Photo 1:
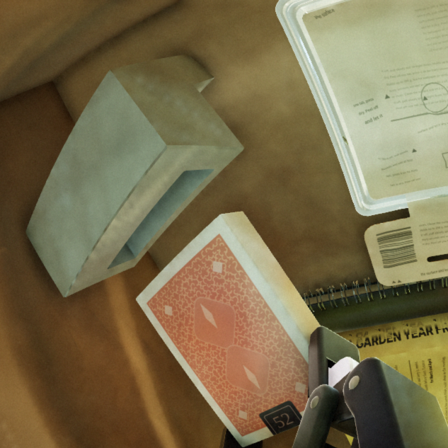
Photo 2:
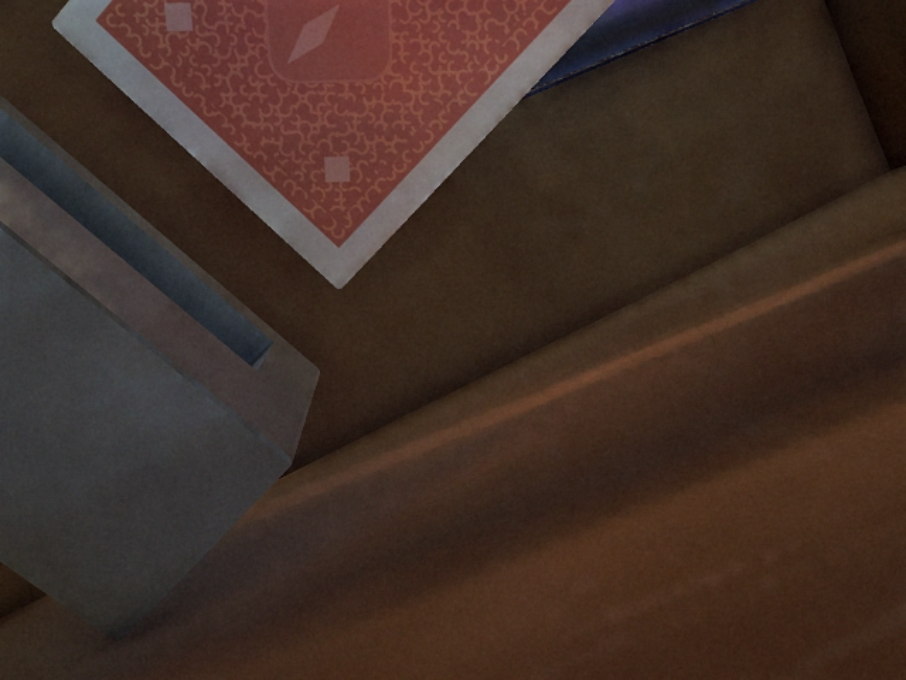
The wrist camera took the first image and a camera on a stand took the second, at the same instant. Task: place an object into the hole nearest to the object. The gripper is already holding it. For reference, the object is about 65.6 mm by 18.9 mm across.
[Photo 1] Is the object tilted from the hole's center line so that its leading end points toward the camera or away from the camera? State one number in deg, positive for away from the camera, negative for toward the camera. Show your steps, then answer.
If it were straight, the object would be seen about 78° from end-on
It's seen about 77° from end-on
Its back end leans 78 - 77 = 1° toward the camera, so its leading end points away from the camera
Answer: 1
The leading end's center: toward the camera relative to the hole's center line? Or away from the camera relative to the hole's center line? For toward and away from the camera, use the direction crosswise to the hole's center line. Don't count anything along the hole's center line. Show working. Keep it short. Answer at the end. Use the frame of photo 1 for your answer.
Photo 1: leading end at (183, 256), hole at (154, 221)
Photo 2: leading end at (214, 163), hole at (121, 234)
Let g be the gap along the axis, d the offset away from photo 1's camera, and s the offset to the right in photo 1
s ≈ 1.6 mm
In photo 1 it looks 21.2 mm out along the axis: 0.94 g + 0.33 d = 21.2
In photo 2 it looks 4.0 mm across the axis (right is positive): 0.76 d - 0.65 s = 4.0
Solving: g = 20.2 mm, d = 6.6 mm
Answer: away
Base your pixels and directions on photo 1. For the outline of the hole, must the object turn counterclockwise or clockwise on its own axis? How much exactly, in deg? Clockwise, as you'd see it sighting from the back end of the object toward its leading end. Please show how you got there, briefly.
Across its leading end, its midline runs from (146, 293) to (232, 211)
Matched to the hole, that would run from (148, 292) to (230, 212)
So it's rolled about 3° clockwise
Answer: 3° counterclockwise
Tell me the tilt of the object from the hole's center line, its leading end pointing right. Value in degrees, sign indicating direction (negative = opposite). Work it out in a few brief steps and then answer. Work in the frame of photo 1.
Leading end at (183, 256)
50 mm back along its center line: (244, 345)
If it were straight, that would be at (247, 344)
The difference has a component of 2.7 px left
At about 2.19 px/mm, that's 2.7 / 2.19 = 1.2 mm
Its back end leans asin(1.2 / 50) = 1° that way, so its leading end points right
Answer: 1
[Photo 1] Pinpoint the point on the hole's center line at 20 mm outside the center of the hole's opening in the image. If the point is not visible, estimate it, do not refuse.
(178, 255)
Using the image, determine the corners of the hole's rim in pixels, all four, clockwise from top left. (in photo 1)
(184, 170), (215, 168), (135, 258), (105, 269)
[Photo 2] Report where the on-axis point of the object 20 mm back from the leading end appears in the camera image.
(285, 83)
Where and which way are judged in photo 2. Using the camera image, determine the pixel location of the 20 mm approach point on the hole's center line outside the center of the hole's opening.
(193, 152)
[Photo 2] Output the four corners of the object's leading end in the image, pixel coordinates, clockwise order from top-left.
(47, 23), (97, 40), (349, 276), (338, 292)
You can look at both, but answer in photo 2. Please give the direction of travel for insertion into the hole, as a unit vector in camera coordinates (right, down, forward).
[-0.69, 0.71, 0.12]
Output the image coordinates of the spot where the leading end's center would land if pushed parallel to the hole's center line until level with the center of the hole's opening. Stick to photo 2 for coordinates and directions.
(146, 241)
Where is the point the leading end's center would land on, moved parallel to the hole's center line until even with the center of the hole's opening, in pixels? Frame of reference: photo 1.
(160, 222)
